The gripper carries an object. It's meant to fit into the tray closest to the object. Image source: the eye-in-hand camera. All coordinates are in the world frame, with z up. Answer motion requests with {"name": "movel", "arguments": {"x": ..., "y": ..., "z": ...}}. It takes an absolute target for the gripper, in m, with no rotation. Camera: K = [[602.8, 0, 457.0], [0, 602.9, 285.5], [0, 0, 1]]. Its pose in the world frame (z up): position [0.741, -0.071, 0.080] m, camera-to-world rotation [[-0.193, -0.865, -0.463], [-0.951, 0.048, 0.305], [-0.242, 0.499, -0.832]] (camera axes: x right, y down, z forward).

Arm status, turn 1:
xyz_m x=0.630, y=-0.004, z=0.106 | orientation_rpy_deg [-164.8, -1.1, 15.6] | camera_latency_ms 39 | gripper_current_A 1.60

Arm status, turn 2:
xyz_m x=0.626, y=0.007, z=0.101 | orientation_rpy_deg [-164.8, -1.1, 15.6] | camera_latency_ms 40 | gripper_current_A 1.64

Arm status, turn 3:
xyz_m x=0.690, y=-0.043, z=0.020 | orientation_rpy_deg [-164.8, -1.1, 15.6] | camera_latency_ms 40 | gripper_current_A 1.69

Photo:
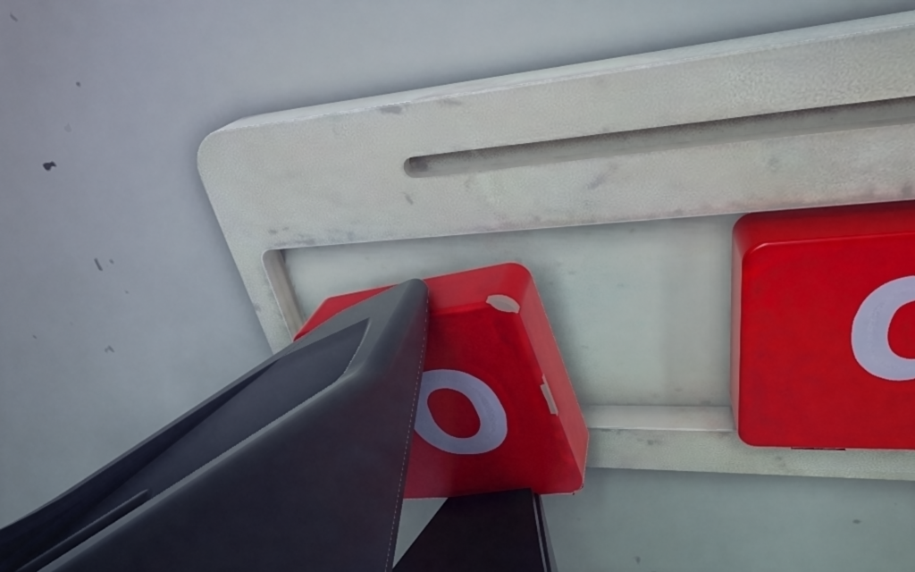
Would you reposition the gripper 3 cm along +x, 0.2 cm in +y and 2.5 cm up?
{"name": "movel", "arguments": {"x": 0.720, "y": -0.041, "z": 0.045}}
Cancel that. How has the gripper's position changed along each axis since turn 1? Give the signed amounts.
x=0.060, y=-0.039, z=-0.086
